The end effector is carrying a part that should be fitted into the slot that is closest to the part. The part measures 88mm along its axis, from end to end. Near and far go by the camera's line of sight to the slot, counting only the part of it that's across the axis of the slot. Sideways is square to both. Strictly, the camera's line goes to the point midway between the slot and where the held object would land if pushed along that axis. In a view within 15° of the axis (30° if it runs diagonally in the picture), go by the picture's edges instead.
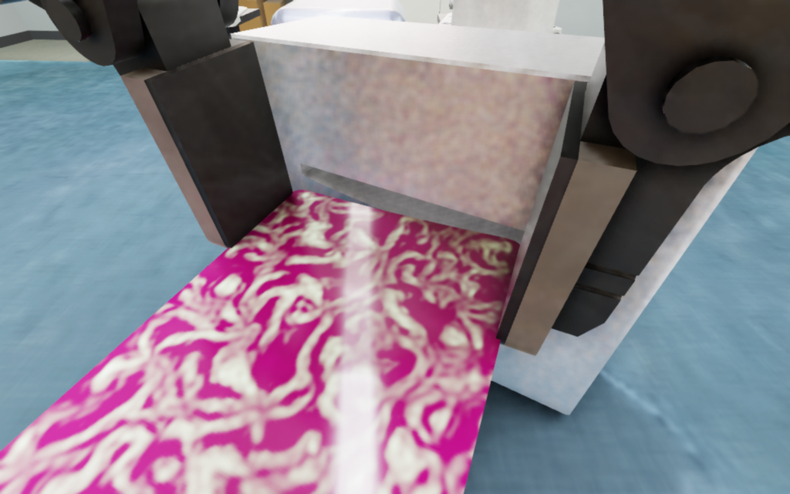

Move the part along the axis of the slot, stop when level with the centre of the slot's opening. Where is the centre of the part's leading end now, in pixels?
(404, 206)

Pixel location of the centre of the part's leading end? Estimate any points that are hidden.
(397, 213)

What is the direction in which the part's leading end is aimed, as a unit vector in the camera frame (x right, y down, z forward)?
[0.40, -0.65, 0.65]

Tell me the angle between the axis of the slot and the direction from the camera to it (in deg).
42°

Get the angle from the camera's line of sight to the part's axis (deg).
44°

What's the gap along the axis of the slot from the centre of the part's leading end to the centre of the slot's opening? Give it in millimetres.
3.3 mm

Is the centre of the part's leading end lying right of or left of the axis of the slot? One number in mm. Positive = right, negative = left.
-0.1

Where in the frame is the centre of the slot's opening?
(404, 206)

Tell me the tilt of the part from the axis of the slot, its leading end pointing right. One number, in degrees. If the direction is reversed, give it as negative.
-7

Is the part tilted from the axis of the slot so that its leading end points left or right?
left
